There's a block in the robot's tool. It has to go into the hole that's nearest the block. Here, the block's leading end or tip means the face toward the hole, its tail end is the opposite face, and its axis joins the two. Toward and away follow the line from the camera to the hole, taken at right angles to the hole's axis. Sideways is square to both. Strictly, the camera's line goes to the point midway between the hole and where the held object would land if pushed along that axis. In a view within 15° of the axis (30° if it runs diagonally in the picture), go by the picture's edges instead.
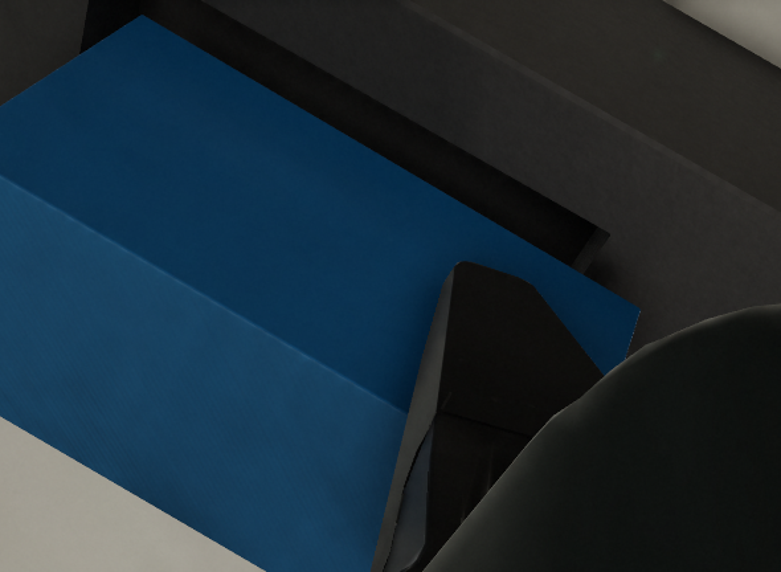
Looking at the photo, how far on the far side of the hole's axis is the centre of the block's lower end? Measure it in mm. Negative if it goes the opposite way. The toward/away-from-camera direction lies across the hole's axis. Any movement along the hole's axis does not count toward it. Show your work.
Leading end at x=344, y=258, hole at x=314, y=192
Gap along the axis ≈ 6.0 mm
Pushed straight in, it lands at x=360, y=236
Its miss has a component of 7.8 px further from the camera
Scale that way ≈ 4.78 px/mm
Offset = 7.8 / 4.78 = 1.6 mm
Answer: 1.6
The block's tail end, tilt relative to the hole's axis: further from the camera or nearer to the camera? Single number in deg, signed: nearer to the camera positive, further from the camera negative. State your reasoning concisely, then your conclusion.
Leading end at x=344, y=258
30 mm back along its center line: x=252, y=383
If it were straight, that would be at x=251, y=392
The difference has a component of 8.0 px nearer to the camera
At about 4.76 px/mm, that's 8.0 / 4.76 = 1.7 mm
Its tail end leans asin(1.7 / 30) = 3° that way, so its leading end points further from the camera
Answer: 3
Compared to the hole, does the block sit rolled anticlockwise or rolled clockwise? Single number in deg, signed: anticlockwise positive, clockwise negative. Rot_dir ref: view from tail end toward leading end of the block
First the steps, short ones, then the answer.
Across its leading end, its midline runs from x=113, y=122 to x=574, y=394
Matched to the hole, that would run from x=113, y=124 to x=575, y=392
So it's rolled about 1° clockwise
Answer: -1
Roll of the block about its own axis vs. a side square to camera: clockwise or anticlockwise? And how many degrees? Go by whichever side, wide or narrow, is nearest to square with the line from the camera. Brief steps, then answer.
Across its leading end, its midline runs from x=113, y=122 to x=574, y=394
Square to the camera, that would run from x=123, y=95 to x=555, y=414
So it's rolled about 8° anticlockwise
Answer: anticlockwise, 8°
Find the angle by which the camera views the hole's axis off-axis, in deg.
43°
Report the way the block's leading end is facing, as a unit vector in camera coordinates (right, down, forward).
[0.31, -0.55, 0.77]
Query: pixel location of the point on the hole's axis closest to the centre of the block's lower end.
x=296, y=213
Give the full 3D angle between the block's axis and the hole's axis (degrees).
3°
